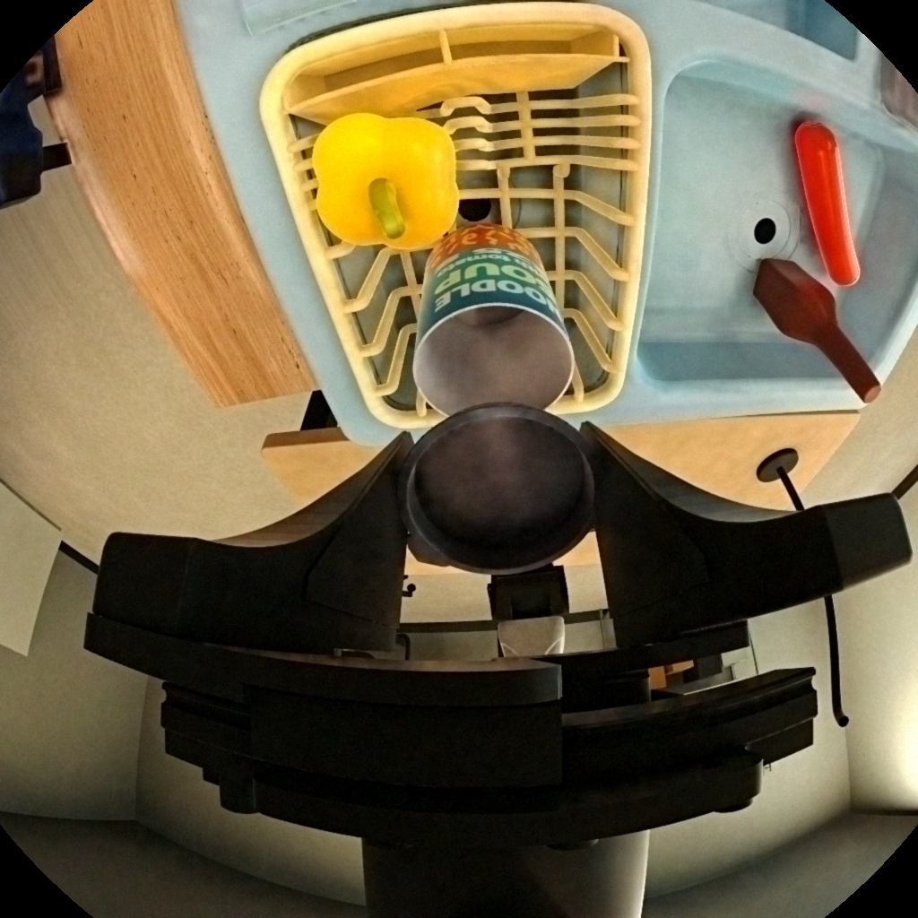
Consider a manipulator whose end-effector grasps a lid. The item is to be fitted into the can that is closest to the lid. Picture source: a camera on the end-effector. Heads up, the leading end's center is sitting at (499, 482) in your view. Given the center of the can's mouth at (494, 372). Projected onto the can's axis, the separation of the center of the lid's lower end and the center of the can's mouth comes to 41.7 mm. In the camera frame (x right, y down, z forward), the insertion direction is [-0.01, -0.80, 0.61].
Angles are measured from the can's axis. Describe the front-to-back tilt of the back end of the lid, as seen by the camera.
Leaning toward the camera
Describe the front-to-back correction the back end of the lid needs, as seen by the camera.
Leaning away from the camera
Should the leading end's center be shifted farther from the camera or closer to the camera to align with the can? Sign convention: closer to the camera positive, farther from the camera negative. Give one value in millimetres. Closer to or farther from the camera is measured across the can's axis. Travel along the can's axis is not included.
12.6
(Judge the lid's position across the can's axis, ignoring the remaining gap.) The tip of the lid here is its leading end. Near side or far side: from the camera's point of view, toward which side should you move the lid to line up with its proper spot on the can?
Near side
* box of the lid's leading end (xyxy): [413, 401, 585, 546]
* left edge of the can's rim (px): (416, 380)
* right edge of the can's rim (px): (572, 365)
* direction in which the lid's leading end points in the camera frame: [0.04, -0.51, 0.86]
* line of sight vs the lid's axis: 34°
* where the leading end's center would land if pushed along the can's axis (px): (492, 396)
